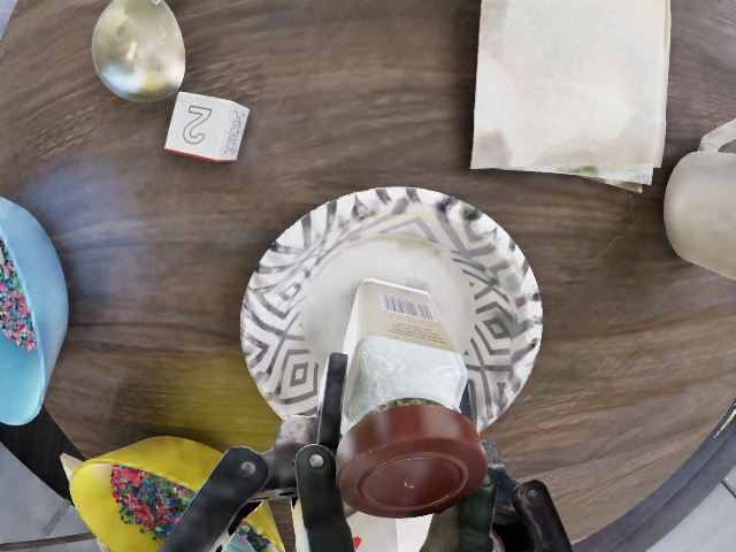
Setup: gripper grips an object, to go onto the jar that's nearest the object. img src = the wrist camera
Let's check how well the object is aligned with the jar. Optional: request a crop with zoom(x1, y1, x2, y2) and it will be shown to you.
zoom(280, 330, 500, 550)
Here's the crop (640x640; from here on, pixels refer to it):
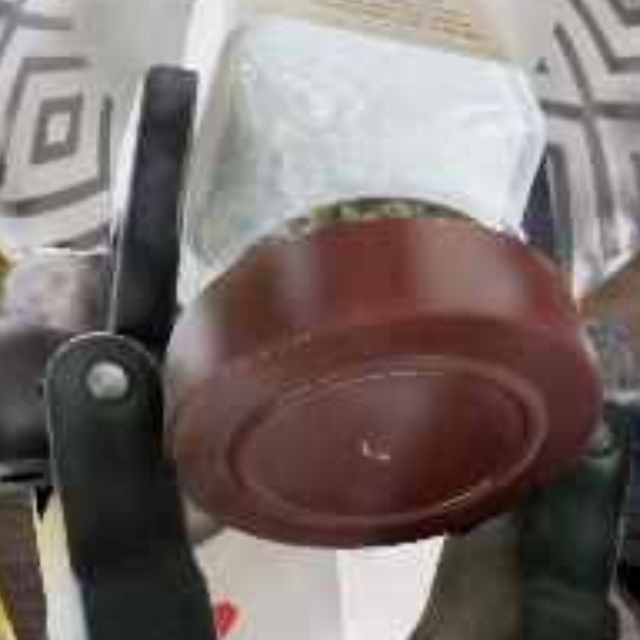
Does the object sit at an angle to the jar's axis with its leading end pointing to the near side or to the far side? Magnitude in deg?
near side, 9°
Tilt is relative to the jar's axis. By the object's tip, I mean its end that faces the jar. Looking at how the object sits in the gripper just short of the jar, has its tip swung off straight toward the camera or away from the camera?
Its tip has swung 9° toward the camera.
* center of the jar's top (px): (370, 320)
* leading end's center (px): (374, 357)
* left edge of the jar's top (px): (197, 344)
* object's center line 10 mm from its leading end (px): (386, 433)
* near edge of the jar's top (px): (348, 182)
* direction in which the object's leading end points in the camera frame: [-0.04, -0.43, 0.90]
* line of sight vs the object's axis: 53°
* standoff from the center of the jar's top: 6.1 mm
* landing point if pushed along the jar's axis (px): (368, 321)
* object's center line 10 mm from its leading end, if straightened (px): (384, 424)
